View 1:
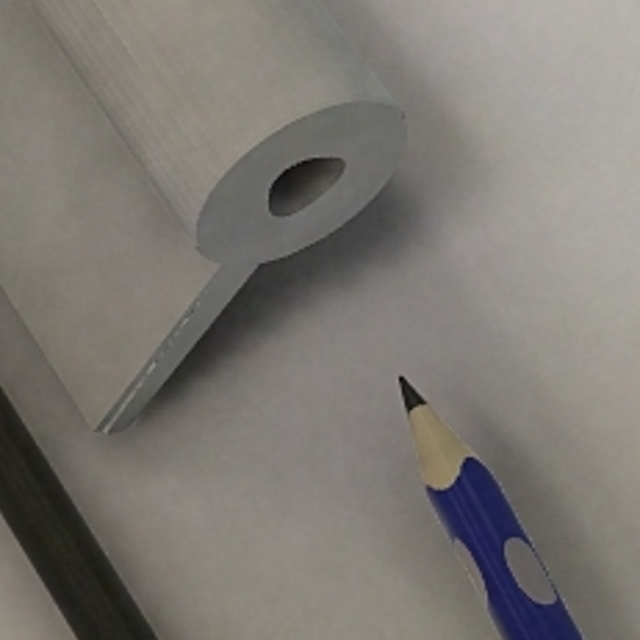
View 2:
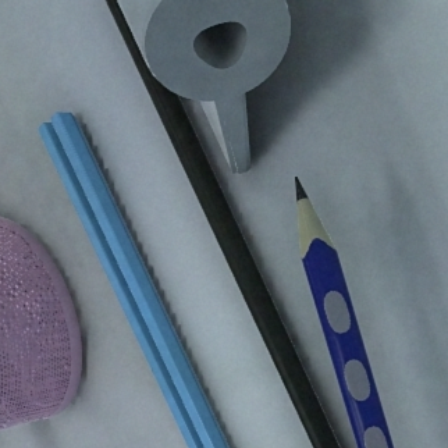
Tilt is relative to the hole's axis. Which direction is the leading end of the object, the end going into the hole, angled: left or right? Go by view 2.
right
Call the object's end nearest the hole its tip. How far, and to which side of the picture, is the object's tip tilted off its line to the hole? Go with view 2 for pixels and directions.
8° to the right
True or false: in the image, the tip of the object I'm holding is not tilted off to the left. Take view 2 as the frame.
True
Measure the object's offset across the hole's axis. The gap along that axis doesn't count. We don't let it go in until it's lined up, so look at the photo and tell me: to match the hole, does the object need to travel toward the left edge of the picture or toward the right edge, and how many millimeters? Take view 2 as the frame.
Toward the left edge, 2.6 mm
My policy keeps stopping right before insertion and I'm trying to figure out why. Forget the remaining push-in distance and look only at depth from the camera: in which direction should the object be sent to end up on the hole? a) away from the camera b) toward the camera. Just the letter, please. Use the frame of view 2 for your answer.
b
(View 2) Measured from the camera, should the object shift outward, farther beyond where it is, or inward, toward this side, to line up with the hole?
Inward
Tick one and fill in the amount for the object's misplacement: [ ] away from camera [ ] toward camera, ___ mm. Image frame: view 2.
Away from camera, 8.2 mm
